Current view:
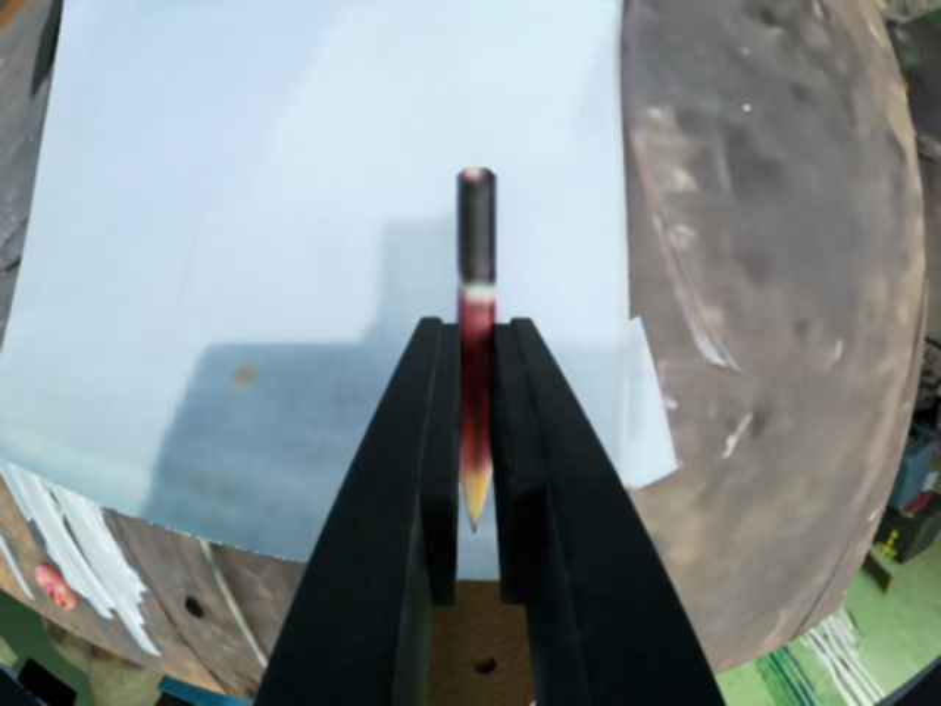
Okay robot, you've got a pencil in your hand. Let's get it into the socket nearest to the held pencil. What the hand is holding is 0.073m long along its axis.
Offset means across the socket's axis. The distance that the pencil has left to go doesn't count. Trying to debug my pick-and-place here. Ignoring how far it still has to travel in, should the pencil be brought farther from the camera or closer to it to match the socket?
Farther
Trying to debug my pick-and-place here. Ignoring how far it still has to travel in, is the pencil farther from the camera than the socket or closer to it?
Closer
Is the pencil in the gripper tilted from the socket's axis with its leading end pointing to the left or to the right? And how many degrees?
5° left
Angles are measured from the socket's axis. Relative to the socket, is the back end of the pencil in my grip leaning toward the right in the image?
Yes
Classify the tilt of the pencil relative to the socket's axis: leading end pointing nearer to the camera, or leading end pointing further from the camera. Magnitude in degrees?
0°
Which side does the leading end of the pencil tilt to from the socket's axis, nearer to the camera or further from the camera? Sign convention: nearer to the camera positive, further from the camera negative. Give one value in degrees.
0
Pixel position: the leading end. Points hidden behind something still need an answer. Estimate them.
[474, 533]
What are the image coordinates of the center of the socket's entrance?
[484, 664]
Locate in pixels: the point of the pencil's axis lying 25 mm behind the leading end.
[475, 428]
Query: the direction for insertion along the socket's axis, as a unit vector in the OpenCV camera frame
[0.08, 0.97, 0.22]
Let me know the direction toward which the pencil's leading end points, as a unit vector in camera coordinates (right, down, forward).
[-0.01, 0.98, 0.21]
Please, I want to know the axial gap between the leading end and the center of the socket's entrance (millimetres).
53.8
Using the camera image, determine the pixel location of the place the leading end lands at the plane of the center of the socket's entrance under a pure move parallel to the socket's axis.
[487, 667]
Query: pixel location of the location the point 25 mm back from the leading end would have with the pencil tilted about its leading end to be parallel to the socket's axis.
[464, 429]
